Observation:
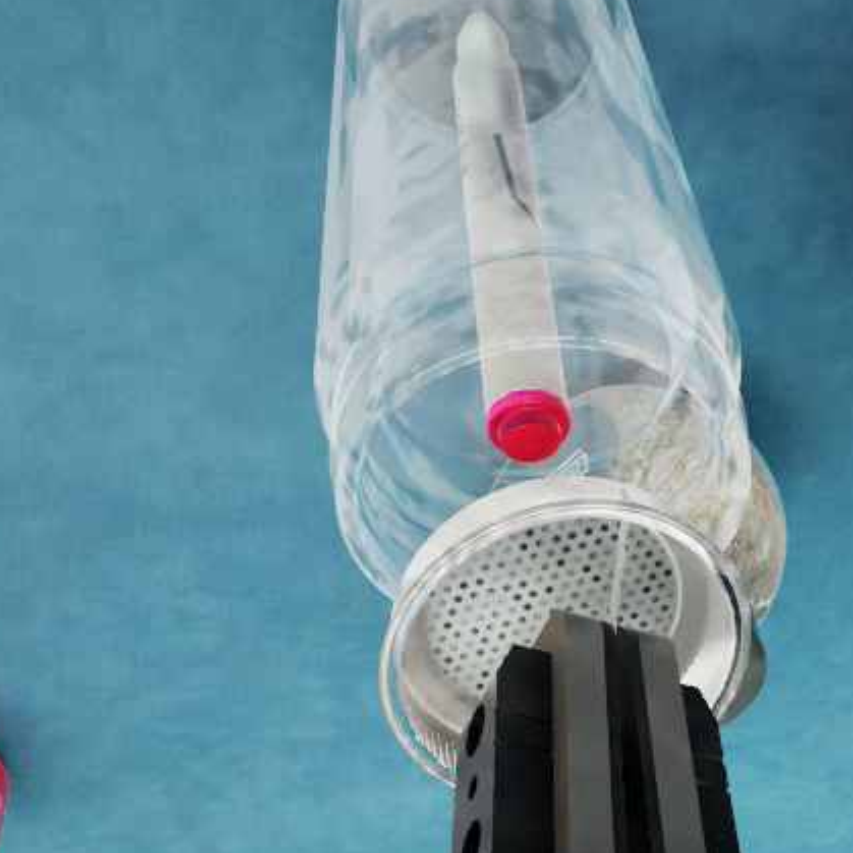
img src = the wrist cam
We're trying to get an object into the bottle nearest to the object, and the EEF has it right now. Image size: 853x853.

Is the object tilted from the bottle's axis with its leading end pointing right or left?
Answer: left

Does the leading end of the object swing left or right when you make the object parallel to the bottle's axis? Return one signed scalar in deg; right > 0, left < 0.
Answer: 6.6

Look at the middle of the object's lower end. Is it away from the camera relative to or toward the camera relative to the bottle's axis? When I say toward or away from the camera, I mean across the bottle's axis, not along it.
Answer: away

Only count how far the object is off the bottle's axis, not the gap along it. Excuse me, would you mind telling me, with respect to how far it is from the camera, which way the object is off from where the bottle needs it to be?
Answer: Too far from the camera

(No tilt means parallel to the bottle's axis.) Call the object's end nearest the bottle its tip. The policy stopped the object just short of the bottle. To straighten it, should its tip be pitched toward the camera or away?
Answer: Its tip should be pitched toward the camera.

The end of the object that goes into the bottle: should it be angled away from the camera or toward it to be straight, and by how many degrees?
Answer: Toward the camera, 11.6°
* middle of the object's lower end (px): [553, 610]
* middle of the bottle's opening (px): [548, 506]
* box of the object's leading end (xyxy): [398, 475, 700, 730]
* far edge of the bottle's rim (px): [564, 631]
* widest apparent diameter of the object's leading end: 307 px
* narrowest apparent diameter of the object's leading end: 248 px
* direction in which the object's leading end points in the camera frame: [-0.23, -0.54, 0.81]
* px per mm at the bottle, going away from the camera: 5.2
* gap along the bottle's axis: 9.9 mm
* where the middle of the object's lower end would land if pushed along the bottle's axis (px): [546, 562]
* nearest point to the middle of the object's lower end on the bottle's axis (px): [554, 553]
